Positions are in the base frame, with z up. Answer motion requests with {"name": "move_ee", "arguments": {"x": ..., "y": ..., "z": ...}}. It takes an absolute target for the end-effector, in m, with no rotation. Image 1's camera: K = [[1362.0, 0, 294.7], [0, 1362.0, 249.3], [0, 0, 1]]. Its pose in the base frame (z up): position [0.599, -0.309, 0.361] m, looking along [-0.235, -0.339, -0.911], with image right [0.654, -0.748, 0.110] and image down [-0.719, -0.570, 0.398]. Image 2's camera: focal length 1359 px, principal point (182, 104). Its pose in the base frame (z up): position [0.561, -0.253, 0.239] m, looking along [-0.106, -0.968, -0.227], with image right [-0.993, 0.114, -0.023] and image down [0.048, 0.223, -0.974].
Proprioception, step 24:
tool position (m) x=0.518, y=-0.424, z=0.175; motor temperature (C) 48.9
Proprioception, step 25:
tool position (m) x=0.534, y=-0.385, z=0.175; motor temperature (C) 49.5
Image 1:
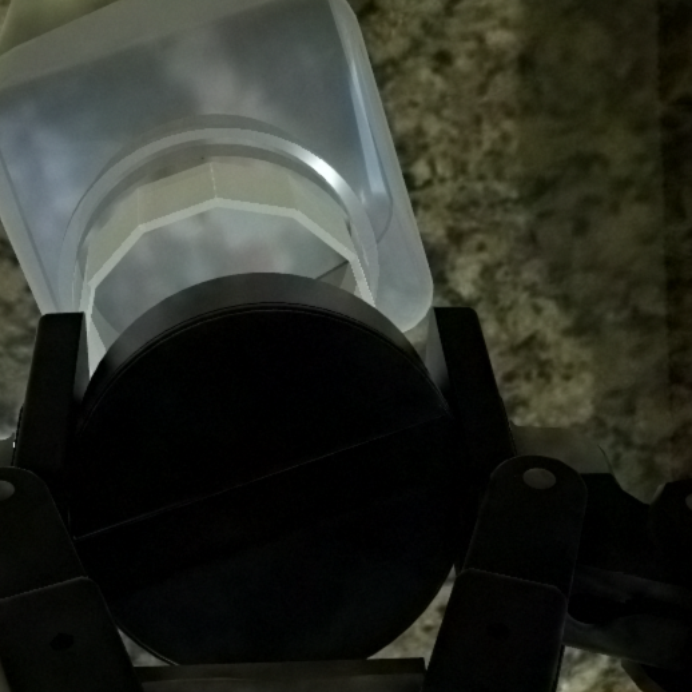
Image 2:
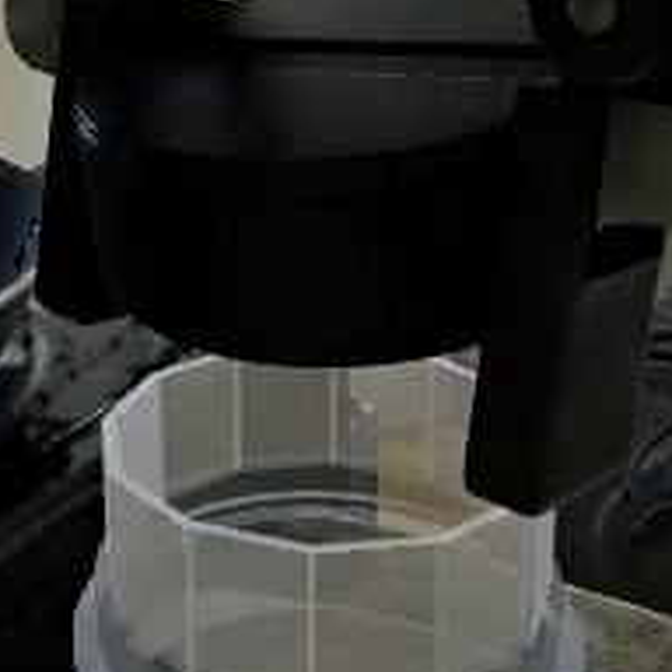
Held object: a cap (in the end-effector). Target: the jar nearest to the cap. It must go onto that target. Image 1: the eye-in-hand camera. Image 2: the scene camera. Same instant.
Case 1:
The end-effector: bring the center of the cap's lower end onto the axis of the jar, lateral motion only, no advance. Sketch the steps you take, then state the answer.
Now at x=0.534, y=-0.385, z=0.175
Move by x=0.004, y=0.008, z=0.000
x: 0.534 + 0.004 = 0.538
y: -0.385 + 0.008 = -0.377
z: 0.175 + 0.000 = 0.175
Answer: {"name": "move_ee", "arguments": {"x": 0.538, "y": -0.377, "z": 0.175}}
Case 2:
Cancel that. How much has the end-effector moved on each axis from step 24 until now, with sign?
x=0.016, y=0.039, z=0.000
